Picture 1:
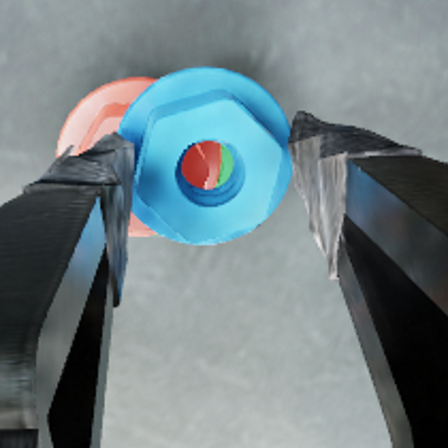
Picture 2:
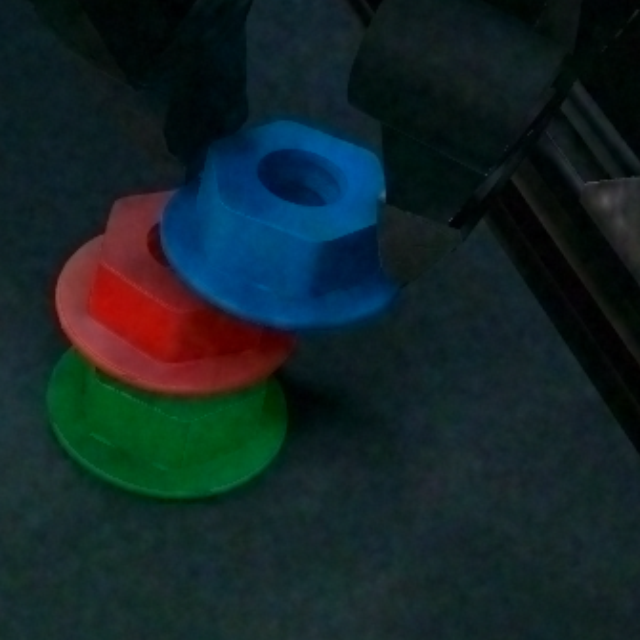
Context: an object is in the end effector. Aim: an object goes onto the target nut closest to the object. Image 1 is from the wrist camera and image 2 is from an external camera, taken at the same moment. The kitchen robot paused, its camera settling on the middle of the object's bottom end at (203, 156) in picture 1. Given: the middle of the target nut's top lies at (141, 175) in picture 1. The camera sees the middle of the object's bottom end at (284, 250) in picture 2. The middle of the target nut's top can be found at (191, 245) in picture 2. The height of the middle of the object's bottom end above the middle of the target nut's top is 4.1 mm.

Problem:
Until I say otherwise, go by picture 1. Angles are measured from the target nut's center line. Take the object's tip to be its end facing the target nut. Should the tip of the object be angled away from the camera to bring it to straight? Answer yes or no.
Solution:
no
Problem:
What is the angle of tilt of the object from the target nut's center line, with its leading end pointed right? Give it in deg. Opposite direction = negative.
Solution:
0.5
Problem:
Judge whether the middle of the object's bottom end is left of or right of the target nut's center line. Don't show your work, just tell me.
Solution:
Right
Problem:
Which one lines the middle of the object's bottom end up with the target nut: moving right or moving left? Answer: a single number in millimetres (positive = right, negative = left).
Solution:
-12.4
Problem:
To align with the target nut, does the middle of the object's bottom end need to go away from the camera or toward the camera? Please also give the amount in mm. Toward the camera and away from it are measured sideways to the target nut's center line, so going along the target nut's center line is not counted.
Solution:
1.7 mm away
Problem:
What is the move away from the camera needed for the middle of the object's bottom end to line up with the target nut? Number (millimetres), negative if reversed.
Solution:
1.7
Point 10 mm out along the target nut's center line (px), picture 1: (144, 192)
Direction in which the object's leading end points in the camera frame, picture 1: [-0.01, -0.16, 0.99]
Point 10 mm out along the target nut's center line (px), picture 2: (203, 191)
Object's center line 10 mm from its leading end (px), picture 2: (298, 193)
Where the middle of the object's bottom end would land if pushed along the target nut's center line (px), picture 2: (278, 272)
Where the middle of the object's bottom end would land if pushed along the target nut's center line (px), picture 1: (201, 150)
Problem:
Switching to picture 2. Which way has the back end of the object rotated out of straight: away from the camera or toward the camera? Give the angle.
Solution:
Away from the camera, 3.7°
